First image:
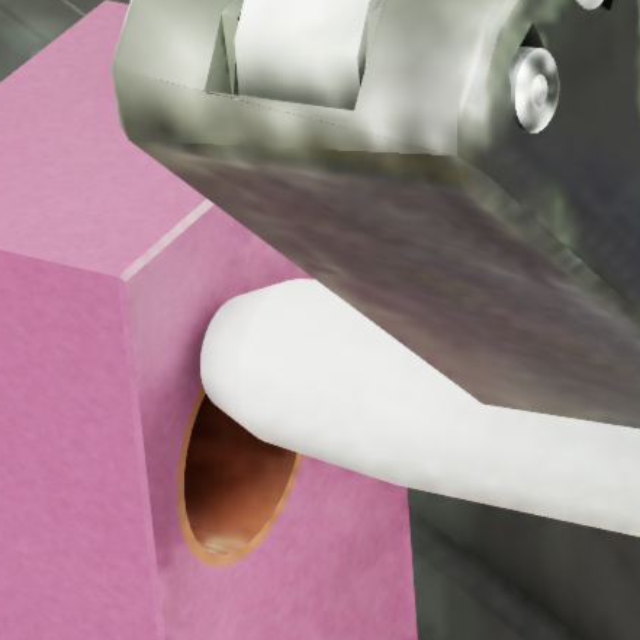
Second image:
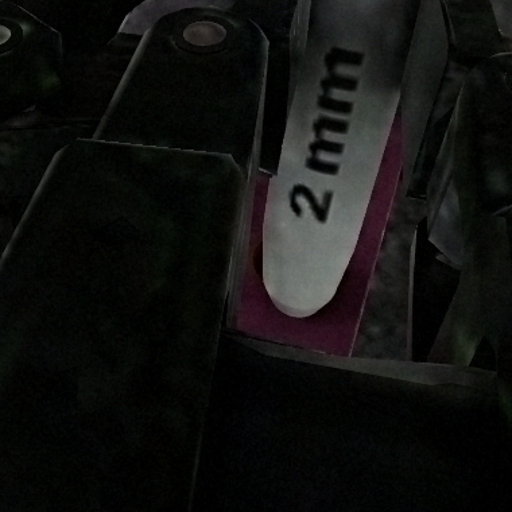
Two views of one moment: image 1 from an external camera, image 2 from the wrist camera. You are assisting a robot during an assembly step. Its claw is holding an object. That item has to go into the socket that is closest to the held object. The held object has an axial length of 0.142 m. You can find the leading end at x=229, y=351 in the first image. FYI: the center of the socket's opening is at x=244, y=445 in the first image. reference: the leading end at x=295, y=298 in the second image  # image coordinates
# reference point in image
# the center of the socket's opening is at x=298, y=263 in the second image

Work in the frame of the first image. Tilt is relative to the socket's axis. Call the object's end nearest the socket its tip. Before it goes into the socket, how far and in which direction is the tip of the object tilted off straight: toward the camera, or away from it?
4° away from the camera
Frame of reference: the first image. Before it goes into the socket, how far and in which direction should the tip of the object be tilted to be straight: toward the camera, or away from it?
4° toward the camera
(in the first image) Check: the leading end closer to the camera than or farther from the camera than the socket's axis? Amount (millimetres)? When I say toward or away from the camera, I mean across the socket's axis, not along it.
closer, 9 mm
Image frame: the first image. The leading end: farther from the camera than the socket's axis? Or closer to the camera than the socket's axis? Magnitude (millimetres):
closer, 9 mm
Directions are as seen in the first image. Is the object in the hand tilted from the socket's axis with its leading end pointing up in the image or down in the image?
down
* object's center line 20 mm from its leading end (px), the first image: x=415, y=383
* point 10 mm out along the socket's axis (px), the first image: x=337, y=468
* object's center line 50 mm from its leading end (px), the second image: x=332, y=110
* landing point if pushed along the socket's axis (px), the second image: x=295, y=302
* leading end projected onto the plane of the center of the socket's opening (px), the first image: x=219, y=348
